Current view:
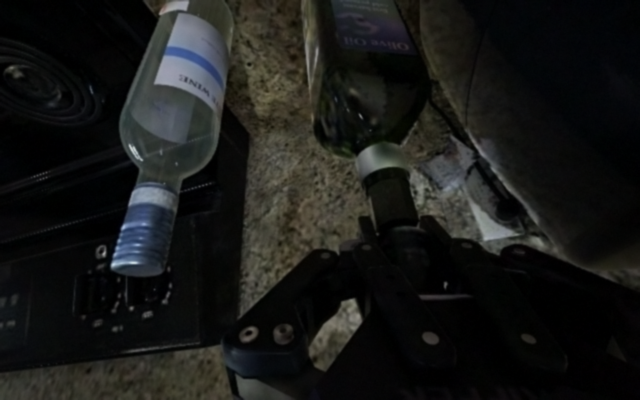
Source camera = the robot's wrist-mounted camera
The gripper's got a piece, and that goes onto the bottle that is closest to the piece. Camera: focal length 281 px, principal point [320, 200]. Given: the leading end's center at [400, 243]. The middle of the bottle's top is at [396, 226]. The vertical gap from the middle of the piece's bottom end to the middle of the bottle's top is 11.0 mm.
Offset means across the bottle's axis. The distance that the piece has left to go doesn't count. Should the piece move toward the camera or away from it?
away
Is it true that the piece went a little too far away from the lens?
No
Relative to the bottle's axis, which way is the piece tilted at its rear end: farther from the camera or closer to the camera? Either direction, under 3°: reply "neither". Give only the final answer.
Closer
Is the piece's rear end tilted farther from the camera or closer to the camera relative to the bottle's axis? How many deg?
13° closer
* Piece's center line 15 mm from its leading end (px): [406, 268]
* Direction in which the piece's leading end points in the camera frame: [0.01, -0.74, 0.68]
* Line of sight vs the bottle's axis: 67°
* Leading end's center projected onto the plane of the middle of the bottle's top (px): [396, 225]
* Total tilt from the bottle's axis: 13°
